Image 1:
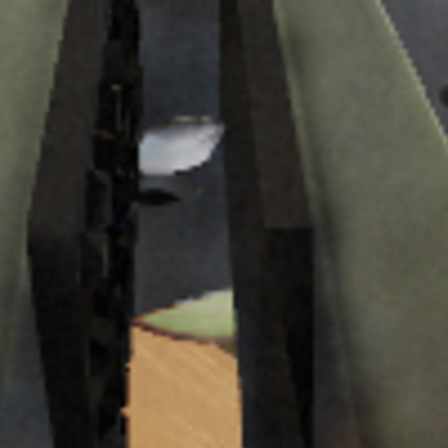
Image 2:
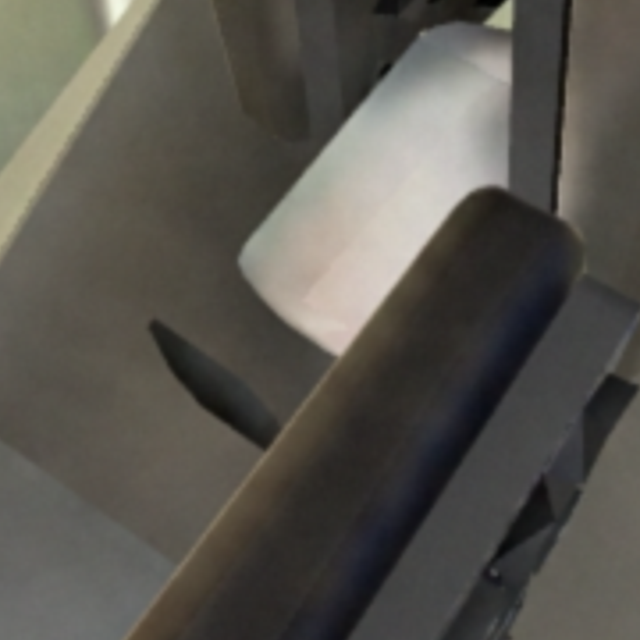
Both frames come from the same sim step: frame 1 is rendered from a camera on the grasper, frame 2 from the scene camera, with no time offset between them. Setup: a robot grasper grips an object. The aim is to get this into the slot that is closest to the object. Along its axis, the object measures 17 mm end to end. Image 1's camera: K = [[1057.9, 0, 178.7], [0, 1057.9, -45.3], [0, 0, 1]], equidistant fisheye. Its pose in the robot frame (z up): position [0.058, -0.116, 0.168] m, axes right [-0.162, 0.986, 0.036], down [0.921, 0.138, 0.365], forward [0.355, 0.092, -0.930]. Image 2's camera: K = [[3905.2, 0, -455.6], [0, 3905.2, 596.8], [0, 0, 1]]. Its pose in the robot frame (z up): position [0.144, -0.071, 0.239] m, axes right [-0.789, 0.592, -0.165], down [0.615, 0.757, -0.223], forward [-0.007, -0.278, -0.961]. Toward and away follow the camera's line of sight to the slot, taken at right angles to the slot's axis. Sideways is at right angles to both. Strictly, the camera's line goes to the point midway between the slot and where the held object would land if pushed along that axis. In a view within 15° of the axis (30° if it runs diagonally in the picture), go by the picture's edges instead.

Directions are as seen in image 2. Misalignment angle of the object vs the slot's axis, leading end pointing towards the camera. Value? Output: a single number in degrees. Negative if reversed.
0

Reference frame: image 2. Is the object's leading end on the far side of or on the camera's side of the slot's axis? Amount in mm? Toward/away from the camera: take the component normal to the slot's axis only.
Far side, 1.7 mm

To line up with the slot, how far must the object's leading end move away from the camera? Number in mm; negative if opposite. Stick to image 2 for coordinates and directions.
-1.7

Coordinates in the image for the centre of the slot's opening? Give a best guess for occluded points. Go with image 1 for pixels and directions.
[160, 189]

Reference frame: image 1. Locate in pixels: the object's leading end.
[164, 164]

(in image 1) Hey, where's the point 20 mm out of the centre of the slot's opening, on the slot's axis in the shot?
[190, 149]

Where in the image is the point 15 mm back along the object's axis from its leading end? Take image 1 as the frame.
[184, 130]

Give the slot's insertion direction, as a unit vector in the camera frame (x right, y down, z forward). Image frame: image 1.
[-0.14, 0.37, 0.92]

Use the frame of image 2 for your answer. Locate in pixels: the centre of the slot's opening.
[222, 393]

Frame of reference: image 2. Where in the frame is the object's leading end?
[293, 323]

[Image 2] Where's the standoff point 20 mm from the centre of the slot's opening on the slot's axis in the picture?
[510, 64]

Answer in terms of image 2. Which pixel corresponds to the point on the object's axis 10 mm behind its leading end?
[432, 158]

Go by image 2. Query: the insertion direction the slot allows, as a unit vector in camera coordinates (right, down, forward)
[-0.42, 0.58, 0.69]

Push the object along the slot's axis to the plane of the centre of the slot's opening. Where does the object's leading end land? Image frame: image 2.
[243, 379]

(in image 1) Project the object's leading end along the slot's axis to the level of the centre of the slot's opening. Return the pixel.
[160, 171]

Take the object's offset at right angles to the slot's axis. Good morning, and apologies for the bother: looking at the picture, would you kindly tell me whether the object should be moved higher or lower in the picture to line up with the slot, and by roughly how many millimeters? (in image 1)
Lower, by 1.8 mm
